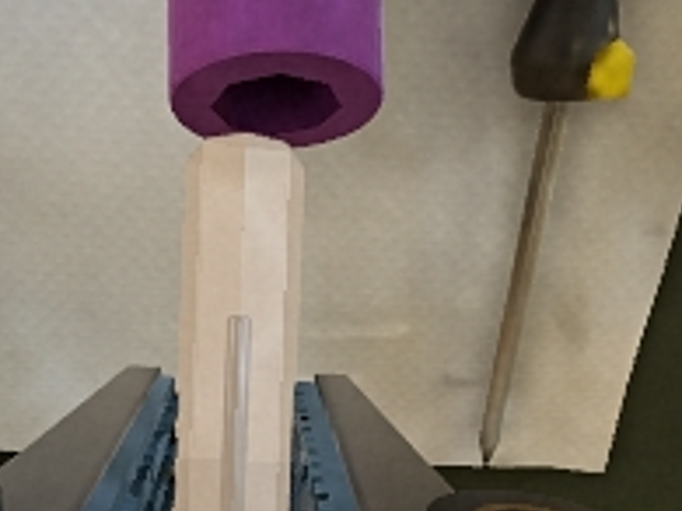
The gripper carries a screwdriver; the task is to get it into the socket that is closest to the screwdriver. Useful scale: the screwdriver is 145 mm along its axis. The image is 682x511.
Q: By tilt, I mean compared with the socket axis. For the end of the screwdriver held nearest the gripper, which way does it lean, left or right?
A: left
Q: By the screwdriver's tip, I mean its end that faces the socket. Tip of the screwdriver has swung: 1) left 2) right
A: 2
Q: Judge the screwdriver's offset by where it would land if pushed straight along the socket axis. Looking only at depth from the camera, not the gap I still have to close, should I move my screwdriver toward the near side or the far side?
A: Toward the far side.
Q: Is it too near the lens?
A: Yes
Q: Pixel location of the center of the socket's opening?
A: (276, 106)
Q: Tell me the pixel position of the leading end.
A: (245, 154)
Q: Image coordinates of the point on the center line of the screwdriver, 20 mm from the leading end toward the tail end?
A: (240, 302)
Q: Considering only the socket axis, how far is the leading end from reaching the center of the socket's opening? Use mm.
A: 7.5 mm
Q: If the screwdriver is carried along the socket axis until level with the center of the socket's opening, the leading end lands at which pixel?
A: (244, 98)
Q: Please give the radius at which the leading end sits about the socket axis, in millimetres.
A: 5.0
